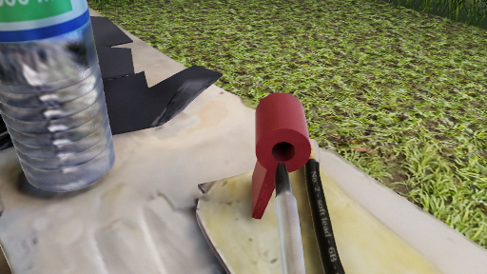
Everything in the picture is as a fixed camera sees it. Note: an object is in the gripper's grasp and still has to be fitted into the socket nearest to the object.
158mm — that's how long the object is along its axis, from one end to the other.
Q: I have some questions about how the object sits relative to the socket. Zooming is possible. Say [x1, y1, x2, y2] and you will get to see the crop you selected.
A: [230, 120, 330, 220]
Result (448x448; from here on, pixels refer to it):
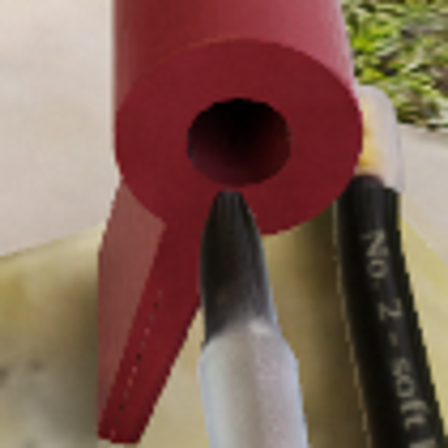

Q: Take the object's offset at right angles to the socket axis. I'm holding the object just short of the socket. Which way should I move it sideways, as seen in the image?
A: Right.

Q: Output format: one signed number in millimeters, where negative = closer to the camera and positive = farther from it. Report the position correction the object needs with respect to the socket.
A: -2

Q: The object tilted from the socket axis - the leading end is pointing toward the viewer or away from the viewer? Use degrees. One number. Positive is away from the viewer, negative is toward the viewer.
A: -9

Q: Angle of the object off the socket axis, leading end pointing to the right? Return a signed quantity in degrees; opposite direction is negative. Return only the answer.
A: 0

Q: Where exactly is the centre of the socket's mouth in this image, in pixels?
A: (238, 143)

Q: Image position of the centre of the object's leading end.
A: (228, 198)

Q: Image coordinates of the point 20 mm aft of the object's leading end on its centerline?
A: (242, 338)

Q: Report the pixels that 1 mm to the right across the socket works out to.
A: 8.8

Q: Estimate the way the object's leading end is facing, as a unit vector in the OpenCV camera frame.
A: [-0.01, -0.68, 0.73]

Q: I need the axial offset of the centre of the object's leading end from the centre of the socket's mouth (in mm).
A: 7

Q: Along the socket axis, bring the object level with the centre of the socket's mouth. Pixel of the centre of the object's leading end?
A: (225, 158)
